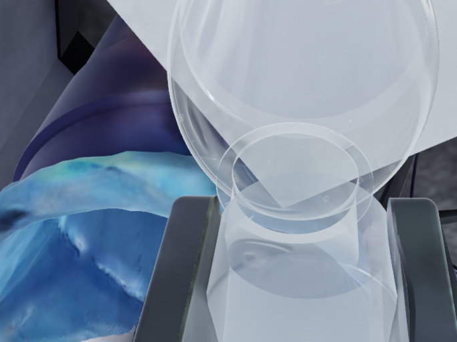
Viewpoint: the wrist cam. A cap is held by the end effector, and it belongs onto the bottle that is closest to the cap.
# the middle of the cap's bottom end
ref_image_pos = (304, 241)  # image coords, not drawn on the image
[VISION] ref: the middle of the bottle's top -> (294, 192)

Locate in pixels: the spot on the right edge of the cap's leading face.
(392, 246)
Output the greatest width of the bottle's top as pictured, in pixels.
158
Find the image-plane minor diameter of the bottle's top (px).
116
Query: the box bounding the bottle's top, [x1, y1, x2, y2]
[215, 128, 373, 245]
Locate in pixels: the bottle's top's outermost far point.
(291, 245)
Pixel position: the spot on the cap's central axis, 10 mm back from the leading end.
(303, 286)
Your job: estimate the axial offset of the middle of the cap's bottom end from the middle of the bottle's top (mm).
23.4
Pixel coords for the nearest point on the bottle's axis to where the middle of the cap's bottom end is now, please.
(288, 279)
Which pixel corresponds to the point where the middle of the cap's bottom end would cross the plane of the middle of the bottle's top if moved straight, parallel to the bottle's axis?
(308, 154)
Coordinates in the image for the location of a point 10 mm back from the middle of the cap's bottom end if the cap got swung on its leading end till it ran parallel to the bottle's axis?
(303, 288)
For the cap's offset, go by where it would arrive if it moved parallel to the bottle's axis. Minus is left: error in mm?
2.5 mm
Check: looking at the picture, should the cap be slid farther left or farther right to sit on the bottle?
Farther left
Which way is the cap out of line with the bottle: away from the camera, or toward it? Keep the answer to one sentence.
It is out of line toward the camera.
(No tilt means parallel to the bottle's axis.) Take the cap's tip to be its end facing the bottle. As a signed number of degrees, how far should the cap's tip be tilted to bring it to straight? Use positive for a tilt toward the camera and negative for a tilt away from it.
+3°
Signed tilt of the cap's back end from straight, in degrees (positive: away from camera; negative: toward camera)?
-3°
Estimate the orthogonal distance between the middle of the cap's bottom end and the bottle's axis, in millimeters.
10.7
